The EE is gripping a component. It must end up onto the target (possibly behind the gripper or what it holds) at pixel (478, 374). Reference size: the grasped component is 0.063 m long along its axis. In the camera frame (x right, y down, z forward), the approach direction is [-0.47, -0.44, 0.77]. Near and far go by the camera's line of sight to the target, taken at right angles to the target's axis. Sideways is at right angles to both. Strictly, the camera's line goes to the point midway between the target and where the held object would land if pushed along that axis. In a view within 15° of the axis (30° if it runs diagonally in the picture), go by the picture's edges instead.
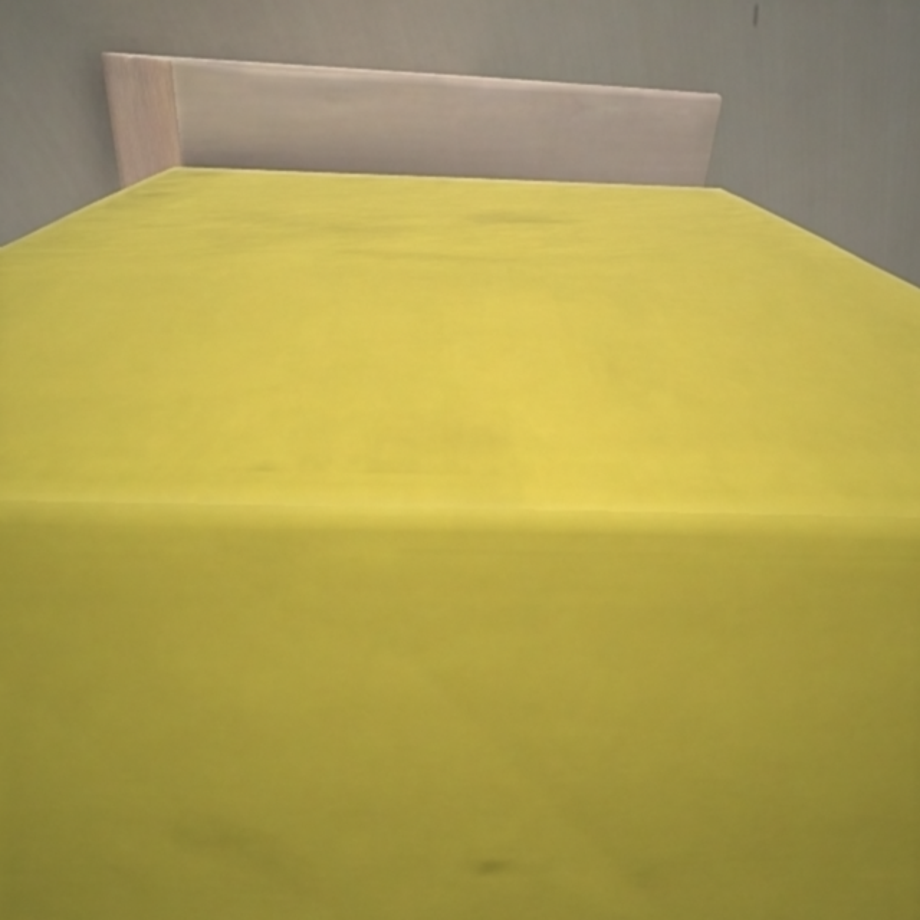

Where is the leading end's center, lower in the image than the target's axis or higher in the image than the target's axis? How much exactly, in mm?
lower, 9 mm
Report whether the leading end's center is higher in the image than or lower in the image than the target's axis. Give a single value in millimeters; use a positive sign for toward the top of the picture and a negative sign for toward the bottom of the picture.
-9
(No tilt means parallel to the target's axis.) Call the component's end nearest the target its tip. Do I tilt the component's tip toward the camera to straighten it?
Yes.
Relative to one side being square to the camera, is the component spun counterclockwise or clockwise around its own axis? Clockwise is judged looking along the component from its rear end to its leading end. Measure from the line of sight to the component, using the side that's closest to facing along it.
clockwise
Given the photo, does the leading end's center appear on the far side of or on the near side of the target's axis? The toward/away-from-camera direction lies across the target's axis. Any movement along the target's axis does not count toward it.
near side
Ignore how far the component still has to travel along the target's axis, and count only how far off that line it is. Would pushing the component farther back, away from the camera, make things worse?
No
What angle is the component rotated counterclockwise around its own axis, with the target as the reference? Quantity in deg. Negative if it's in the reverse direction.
1
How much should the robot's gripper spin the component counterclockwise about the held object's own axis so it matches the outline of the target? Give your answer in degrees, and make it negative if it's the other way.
-1
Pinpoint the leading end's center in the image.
(443, 426)
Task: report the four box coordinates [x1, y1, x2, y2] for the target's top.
[166, 55, 728, 650]
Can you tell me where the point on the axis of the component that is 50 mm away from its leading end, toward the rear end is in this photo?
(450, 770)
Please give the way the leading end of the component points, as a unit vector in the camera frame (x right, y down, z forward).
[-0.03, -0.49, 0.87]
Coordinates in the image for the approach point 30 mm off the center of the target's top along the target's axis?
(598, 460)
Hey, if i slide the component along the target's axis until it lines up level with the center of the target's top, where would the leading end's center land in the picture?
(390, 379)
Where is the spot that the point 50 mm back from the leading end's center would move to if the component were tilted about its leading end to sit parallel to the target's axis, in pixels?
(750, 702)
